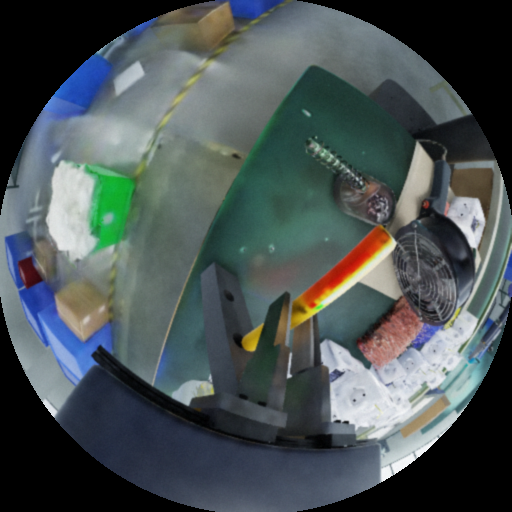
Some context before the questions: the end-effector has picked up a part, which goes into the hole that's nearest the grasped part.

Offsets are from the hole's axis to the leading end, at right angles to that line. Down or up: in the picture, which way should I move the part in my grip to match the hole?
up
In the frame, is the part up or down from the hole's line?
It's down from the line in the frame.
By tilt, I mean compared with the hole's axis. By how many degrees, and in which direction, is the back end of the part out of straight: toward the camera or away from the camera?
20°, toward the camera
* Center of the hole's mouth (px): x=239, y=340
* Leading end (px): x=248, y=343
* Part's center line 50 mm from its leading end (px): x=282, y=322
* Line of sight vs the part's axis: 39°
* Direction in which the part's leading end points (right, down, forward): [-0.56, 0.65, 0.51]
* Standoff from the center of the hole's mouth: 6.2 mm
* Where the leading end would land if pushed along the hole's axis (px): x=243, y=346
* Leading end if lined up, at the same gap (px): x=243, y=337
